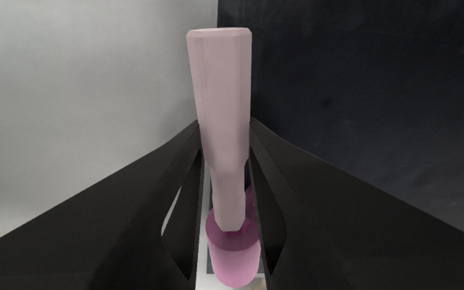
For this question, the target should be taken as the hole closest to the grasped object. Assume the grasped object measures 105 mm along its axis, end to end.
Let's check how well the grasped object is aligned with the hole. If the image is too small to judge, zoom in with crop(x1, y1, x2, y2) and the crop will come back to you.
crop(120, 120, 290, 290)
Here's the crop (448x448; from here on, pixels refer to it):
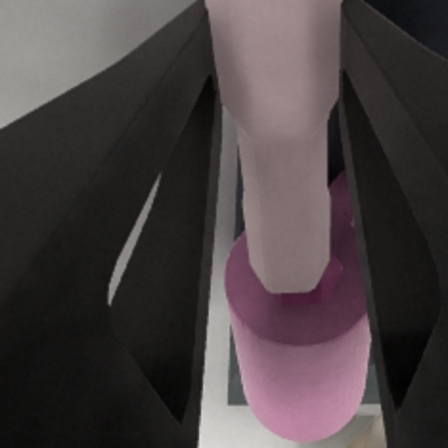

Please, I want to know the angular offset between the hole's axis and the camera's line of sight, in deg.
33 degrees

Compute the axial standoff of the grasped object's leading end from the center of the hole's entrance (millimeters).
7.8 mm

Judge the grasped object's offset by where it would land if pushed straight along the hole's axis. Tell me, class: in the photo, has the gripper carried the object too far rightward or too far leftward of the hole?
It has carried it too far leftward.

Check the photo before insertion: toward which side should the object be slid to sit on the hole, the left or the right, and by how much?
The right, 2.5 mm

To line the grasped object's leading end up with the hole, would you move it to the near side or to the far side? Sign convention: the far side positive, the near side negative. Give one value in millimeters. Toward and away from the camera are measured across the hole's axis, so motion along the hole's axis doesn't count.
3.2

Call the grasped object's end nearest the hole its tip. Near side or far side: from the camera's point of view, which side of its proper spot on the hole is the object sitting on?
Near side

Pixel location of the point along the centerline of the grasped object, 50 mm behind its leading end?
(280, 98)

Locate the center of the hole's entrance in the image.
(300, 268)

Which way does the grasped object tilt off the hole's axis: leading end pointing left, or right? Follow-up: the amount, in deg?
0 degrees

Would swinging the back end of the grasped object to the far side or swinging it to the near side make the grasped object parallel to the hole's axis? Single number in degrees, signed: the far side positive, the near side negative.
-2

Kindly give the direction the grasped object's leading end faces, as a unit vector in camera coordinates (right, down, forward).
[0.03, 0.83, 0.55]

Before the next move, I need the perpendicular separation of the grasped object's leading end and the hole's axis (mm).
4.1 mm
